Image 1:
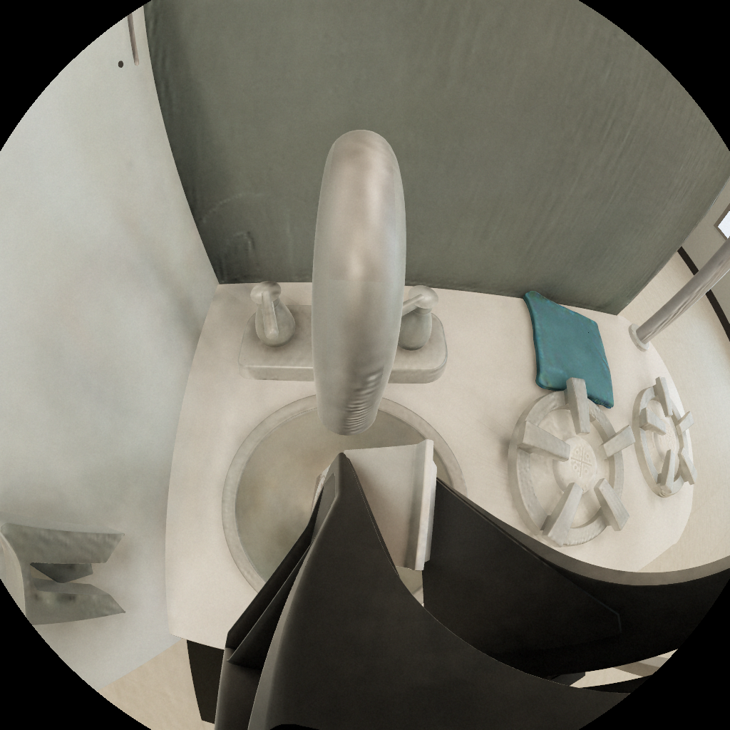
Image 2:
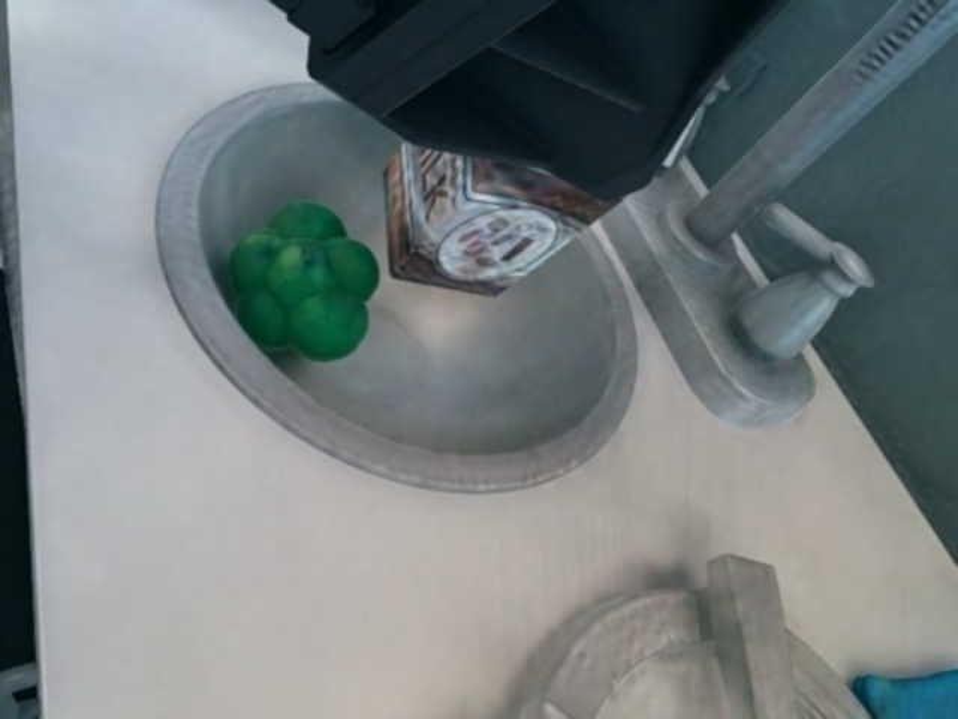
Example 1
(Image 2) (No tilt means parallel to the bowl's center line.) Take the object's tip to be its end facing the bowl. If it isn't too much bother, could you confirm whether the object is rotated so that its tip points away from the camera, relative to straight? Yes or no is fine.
Yes
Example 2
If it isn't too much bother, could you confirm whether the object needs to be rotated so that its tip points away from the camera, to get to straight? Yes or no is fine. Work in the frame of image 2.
No
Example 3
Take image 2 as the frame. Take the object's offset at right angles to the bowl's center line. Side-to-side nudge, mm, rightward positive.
2 mm
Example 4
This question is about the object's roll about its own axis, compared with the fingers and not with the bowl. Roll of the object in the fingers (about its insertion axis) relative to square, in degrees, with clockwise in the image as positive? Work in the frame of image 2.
-3°
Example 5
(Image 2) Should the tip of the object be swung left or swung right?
It should be swung right.
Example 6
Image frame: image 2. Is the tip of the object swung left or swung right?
It's swung left.
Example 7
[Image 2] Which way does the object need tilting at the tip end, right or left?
Right
